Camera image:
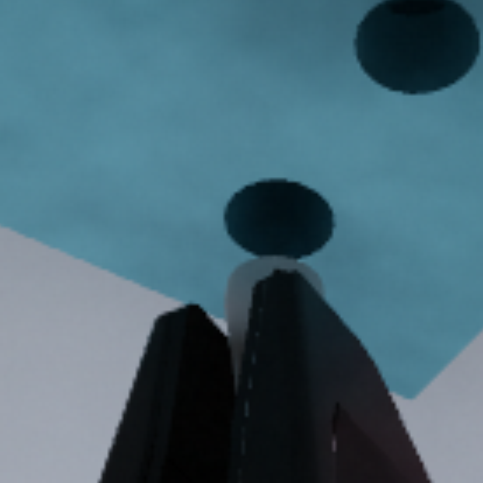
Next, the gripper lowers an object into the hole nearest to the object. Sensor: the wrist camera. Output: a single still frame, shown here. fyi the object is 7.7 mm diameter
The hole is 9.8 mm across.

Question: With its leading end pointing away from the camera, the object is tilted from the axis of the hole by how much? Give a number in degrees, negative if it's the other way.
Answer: -1
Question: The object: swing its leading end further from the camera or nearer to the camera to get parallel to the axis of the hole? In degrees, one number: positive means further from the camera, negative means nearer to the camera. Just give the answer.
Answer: 1
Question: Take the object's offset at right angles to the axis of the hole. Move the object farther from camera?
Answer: Yes
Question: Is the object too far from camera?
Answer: No
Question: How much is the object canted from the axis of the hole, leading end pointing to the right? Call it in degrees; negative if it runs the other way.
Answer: -1
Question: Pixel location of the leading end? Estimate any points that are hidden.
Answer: (275, 289)
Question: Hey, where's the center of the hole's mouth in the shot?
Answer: (279, 221)
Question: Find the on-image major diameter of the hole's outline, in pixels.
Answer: 111 px
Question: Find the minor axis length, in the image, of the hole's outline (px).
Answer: 81 px
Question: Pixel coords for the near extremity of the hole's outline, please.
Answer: (282, 179)
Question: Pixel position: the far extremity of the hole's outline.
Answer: (275, 260)
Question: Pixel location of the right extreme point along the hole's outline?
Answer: (334, 226)
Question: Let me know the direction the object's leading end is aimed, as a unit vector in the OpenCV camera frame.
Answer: [0.07, -0.63, 0.77]
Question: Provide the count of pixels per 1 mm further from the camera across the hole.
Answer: 8.2
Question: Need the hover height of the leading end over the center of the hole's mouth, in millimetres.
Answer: 13.1 mm
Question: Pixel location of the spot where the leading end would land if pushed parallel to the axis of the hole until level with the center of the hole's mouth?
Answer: (284, 180)
